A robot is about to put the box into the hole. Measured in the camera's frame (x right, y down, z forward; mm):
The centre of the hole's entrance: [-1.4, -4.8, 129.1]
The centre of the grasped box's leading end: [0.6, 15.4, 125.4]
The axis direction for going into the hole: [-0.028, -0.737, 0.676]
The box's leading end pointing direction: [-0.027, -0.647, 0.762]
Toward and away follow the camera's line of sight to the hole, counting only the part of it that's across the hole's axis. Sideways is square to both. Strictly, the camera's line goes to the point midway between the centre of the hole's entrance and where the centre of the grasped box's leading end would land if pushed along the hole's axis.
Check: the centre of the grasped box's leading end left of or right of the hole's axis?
Right

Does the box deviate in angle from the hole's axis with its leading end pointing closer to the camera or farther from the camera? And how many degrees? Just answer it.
7° farther

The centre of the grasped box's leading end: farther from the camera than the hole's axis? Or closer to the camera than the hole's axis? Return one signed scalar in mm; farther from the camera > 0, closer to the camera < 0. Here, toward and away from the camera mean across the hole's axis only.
11
